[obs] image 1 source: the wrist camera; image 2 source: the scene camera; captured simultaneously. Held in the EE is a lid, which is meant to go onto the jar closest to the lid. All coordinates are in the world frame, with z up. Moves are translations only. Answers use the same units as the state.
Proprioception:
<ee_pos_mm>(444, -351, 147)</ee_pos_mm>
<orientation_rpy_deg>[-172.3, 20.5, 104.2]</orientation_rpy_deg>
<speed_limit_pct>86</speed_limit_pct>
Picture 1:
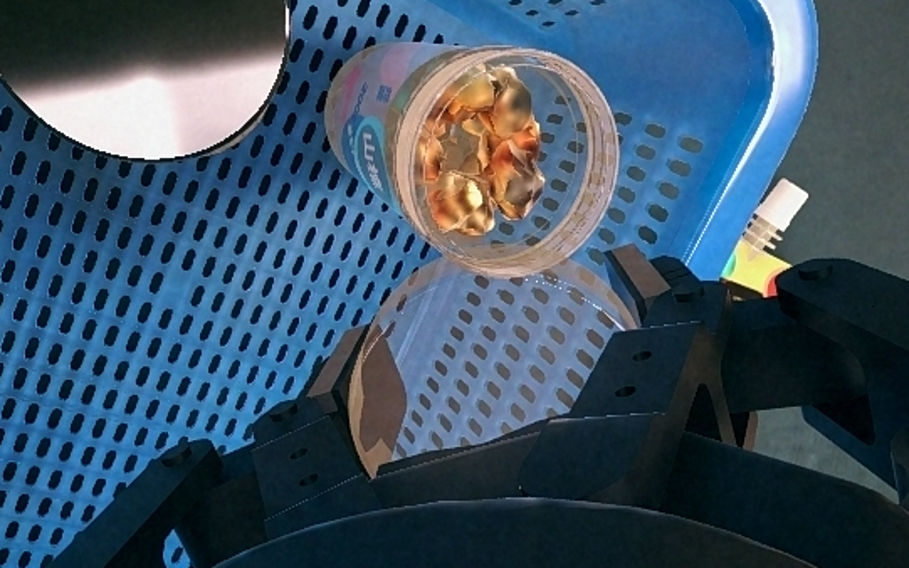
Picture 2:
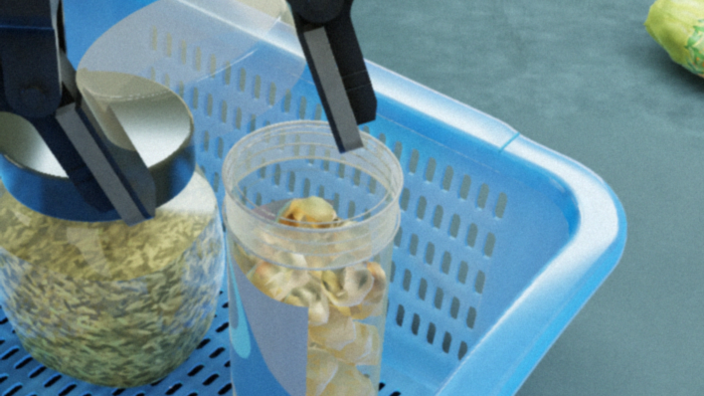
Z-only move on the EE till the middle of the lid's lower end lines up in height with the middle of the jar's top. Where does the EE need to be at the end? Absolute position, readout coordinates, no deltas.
(444, -351, 100)
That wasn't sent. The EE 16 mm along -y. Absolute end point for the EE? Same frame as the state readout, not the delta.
(444, -367, 147)
